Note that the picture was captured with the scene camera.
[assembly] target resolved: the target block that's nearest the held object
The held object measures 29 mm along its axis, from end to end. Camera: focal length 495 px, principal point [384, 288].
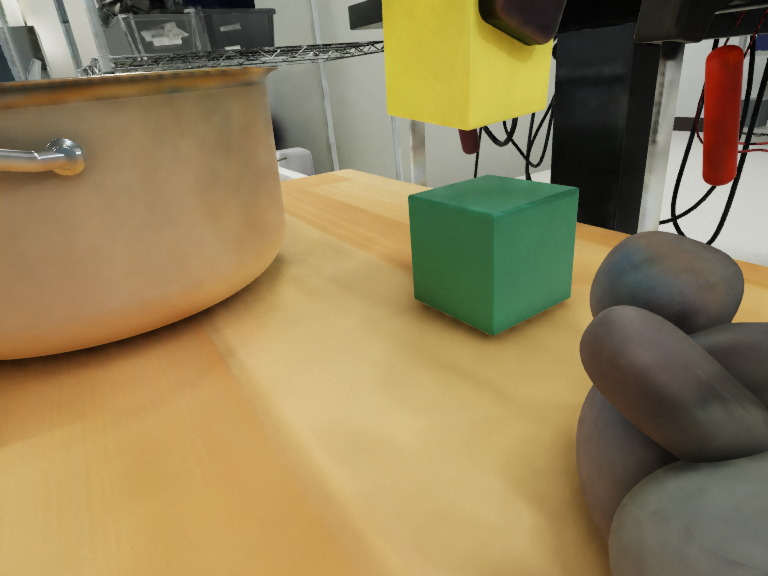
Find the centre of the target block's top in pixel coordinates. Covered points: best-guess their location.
[490, 191]
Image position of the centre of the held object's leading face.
[465, 112]
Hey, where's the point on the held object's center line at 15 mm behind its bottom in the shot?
[466, 48]
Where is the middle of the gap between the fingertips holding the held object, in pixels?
[463, 35]
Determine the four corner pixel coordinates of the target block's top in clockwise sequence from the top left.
[405, 194], [488, 173], [581, 187], [494, 215]
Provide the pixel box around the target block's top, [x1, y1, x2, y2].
[405, 173, 581, 215]
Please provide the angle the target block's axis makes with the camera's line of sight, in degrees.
77
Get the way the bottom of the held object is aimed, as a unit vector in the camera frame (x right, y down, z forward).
[0.05, 0.86, 0.51]
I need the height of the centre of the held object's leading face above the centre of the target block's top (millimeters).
17
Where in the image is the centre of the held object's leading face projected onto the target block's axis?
[491, 116]
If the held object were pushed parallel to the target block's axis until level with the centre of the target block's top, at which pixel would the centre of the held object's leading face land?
[466, 179]
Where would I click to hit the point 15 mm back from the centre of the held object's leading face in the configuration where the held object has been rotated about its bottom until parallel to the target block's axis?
[464, 47]
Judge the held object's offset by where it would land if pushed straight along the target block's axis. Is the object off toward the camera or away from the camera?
away from the camera
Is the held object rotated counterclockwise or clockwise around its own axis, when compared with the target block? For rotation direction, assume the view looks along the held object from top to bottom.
counterclockwise
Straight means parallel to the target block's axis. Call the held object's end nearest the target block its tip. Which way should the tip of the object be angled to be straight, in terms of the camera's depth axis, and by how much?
Toward the camera, 6°
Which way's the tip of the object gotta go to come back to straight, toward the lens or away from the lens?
Toward
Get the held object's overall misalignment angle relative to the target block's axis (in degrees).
7
